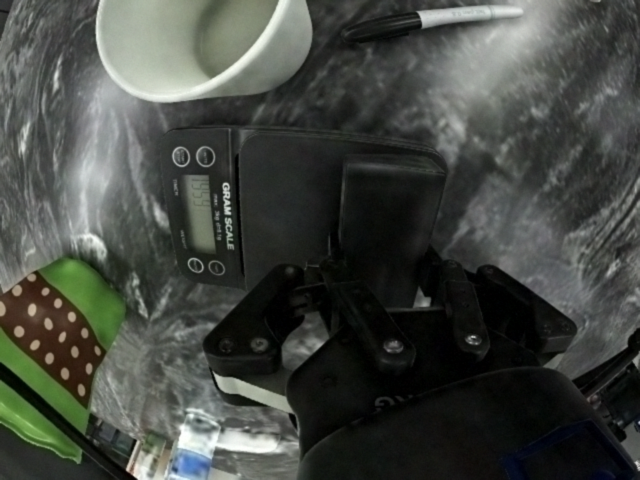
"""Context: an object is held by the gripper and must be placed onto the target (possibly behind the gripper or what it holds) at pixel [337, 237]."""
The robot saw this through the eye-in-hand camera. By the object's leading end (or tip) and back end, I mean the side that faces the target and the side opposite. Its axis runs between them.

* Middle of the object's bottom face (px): (374,250)
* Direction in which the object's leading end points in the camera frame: [0.02, -0.49, 0.87]
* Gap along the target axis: 7.8 mm
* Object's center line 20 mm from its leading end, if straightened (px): (378,268)
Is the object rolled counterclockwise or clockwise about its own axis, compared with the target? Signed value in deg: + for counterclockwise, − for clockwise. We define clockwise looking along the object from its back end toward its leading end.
2.2
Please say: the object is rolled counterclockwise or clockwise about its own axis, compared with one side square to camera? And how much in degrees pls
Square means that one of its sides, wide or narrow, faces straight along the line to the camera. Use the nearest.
Clockwise, 20.8°
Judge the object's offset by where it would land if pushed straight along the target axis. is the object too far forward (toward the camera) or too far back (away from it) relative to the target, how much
too far back, 8.3 mm
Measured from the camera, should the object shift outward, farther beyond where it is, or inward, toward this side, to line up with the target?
Inward
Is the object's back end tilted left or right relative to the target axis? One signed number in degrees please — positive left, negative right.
-1.0
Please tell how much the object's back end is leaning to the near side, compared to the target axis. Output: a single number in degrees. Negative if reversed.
-0.6
